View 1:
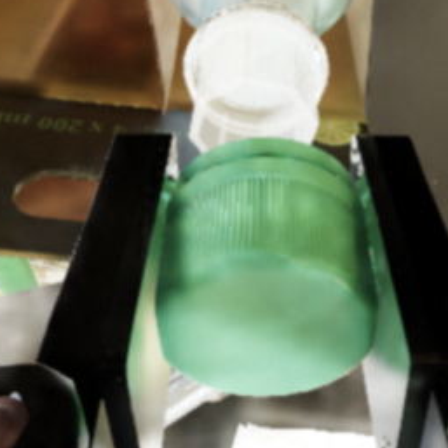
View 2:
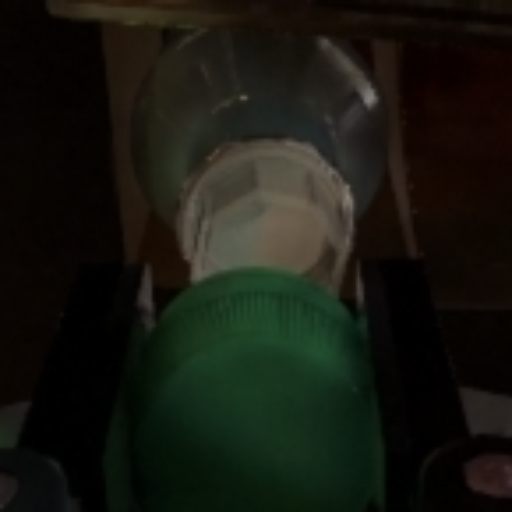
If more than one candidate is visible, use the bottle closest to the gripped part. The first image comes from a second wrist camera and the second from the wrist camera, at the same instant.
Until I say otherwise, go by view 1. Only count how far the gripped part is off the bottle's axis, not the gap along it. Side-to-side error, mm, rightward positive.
2 mm
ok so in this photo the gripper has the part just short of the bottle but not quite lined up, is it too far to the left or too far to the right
too far to the right
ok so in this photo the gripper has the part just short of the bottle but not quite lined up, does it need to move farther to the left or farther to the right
farther to the left
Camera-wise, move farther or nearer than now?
Farther
